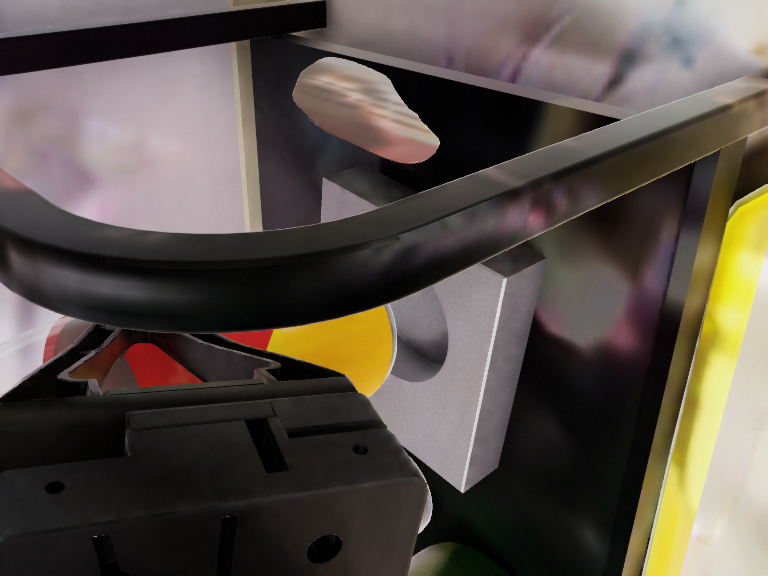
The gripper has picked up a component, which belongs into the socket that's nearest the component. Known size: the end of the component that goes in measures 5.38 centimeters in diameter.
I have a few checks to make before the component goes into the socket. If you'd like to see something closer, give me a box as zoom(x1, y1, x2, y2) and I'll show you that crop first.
zoom(80, 116, 540, 576)
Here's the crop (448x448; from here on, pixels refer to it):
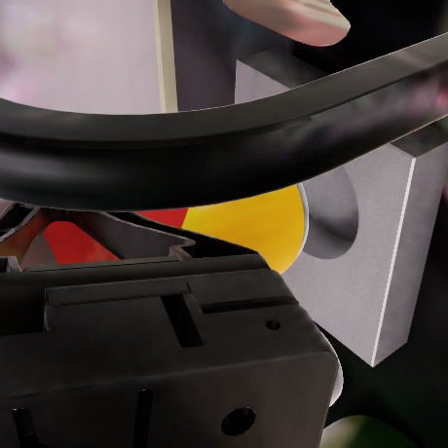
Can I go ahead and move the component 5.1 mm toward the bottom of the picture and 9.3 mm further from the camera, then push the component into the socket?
Not yet. Tilt the component's tail end 4° toward the bottom of the picture and 10° further from the camera, pivoting on its leading end. Then make that move, and guide it straight in.
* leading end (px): (257, 203)
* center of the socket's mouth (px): (306, 195)
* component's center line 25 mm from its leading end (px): (206, 221)
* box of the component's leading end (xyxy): [209, 135, 311, 270]
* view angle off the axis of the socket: 52°
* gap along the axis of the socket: 29.4 mm
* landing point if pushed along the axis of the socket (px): (314, 177)
